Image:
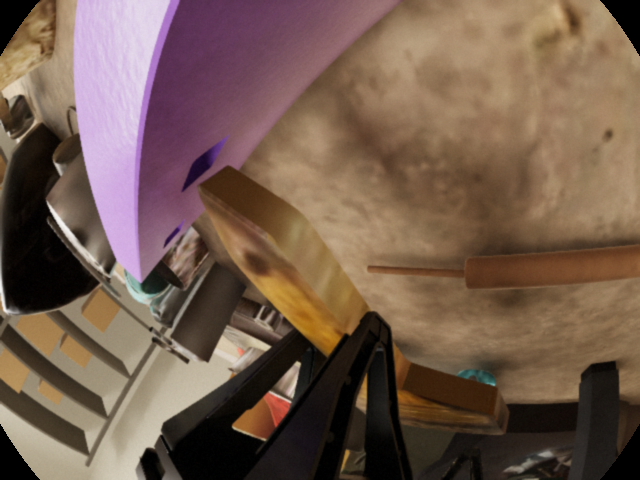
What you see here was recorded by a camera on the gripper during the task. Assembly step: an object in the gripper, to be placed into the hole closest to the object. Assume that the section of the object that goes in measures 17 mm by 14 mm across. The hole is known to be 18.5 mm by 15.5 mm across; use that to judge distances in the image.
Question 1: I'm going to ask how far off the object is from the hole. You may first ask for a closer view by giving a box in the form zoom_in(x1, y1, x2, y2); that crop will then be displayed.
zoom_in(170, 100, 390, 320)
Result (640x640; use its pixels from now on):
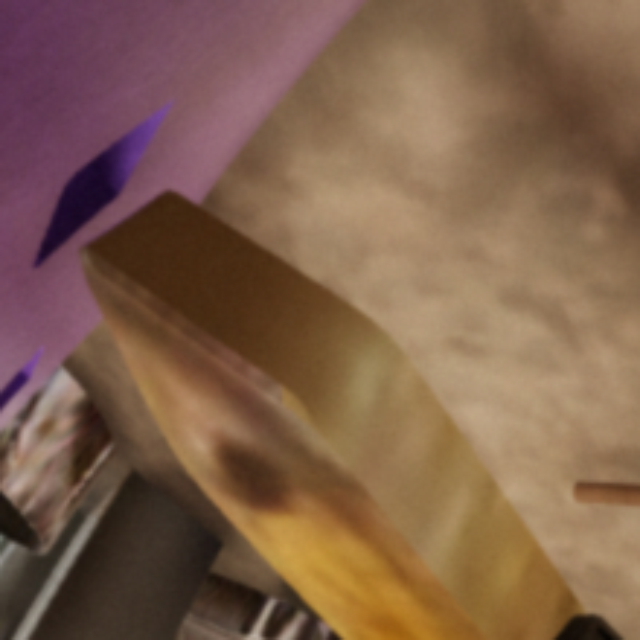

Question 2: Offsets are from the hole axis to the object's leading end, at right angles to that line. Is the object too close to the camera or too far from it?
Too far

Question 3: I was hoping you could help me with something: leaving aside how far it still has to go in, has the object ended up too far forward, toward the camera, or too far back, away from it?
back

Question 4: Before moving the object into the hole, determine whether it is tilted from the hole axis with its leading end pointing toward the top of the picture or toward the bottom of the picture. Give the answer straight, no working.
up

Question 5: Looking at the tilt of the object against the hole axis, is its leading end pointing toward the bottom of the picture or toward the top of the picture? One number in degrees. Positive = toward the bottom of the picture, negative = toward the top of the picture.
-9

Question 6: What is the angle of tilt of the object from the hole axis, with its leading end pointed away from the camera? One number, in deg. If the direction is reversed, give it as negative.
0

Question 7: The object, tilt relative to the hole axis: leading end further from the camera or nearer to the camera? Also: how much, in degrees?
0°

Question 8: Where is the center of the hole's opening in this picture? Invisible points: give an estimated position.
[97, 188]

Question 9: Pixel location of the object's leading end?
[121, 219]

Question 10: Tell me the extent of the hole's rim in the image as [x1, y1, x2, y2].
[30, 98, 175, 273]

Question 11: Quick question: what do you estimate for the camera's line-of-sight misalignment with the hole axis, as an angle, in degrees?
78

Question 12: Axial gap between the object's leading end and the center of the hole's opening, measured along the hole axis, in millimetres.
3.5 mm

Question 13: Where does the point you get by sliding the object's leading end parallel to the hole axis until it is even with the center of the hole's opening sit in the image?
[98, 197]

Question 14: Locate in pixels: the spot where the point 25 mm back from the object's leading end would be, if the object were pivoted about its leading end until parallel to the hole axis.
[286, 373]
